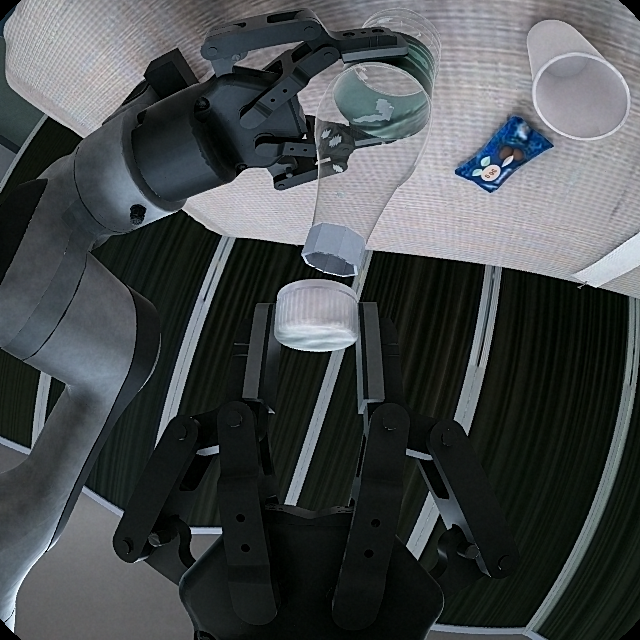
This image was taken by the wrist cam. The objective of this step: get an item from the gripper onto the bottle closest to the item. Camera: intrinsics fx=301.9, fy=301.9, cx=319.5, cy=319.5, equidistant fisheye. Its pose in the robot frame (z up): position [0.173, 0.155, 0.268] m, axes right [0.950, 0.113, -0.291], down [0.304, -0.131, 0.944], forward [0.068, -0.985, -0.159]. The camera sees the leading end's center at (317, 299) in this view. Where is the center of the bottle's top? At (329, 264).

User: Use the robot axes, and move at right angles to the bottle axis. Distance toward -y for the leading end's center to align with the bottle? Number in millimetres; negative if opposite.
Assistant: 7.7
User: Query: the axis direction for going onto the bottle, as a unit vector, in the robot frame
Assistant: [0.00, 0.00, -1.00]
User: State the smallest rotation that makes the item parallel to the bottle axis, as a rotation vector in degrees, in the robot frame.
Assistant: [16, -14, 0]
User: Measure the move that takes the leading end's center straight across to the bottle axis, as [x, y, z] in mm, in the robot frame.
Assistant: [1.0, -7.7, 0.0]
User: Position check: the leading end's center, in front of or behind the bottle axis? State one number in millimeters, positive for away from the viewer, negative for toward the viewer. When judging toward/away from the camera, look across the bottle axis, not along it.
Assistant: -7.8
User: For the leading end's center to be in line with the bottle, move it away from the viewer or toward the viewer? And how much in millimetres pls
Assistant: Away, 7.8 mm
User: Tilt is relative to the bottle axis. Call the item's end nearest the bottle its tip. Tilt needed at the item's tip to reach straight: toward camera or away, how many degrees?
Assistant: Toward, 15°
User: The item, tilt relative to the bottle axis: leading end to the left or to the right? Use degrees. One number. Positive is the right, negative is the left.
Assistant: -14
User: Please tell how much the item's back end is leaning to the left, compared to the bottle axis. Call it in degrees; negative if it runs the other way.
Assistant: -14
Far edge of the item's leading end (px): (314, 315)
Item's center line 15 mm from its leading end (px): (316, 335)
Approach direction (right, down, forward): [0.29, -0.94, 0.16]
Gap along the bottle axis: 18.1 mm
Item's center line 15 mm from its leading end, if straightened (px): (305, 335)
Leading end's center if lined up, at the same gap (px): (317, 303)
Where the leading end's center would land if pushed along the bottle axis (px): (330, 258)
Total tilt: 21°
